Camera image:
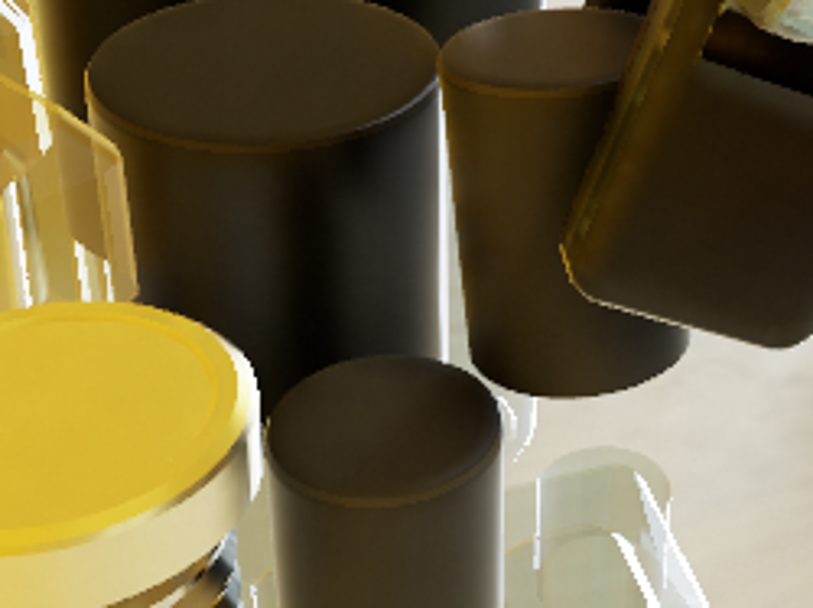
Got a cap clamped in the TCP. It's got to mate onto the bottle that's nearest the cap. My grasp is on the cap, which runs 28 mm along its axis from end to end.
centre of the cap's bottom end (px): (581, 338)
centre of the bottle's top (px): (604, 489)
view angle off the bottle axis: 49 degrees
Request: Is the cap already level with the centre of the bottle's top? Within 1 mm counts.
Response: no
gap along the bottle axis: 18.5 mm
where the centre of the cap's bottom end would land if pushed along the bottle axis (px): (575, 500)
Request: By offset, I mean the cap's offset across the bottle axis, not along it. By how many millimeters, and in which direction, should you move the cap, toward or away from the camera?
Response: 1.6 mm away from the camera
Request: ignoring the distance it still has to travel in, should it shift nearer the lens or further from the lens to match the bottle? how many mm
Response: further from the lens, 1.6 mm
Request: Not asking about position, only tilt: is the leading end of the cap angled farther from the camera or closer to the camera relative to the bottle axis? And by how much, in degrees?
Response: closer, 6 degrees
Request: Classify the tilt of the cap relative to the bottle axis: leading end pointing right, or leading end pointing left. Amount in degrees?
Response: right, 6 degrees
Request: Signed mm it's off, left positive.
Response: 2.6 mm
